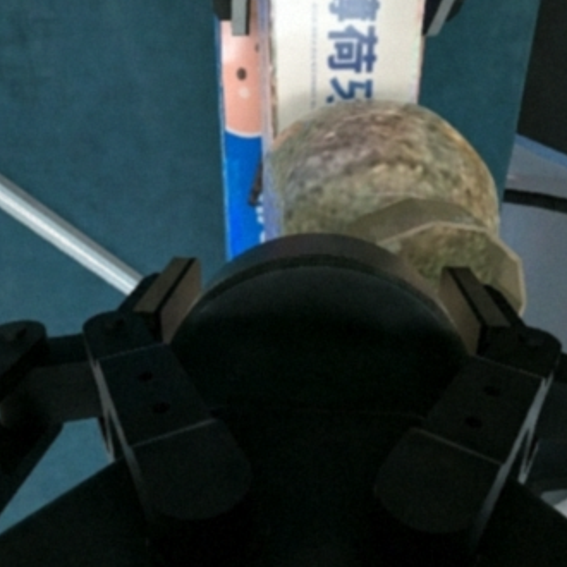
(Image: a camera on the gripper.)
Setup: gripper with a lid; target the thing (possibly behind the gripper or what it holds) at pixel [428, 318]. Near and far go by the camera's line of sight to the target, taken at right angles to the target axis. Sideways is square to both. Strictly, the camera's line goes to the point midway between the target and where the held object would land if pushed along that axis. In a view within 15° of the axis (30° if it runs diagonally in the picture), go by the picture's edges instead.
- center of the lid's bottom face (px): x=317, y=362
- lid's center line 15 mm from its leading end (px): x=316, y=396
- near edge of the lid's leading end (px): x=253, y=244
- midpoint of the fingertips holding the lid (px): x=319, y=290
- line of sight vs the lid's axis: 28.3 deg
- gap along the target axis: 14 mm
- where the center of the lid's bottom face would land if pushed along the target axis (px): x=306, y=330
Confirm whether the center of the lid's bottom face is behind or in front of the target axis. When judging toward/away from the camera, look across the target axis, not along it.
in front
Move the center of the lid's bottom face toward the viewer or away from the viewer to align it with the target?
away
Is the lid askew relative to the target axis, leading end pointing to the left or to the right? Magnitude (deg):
right, 7.2 deg
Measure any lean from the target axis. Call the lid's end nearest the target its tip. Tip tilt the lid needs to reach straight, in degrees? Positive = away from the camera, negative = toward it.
-14.7°
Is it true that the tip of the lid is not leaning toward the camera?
Yes
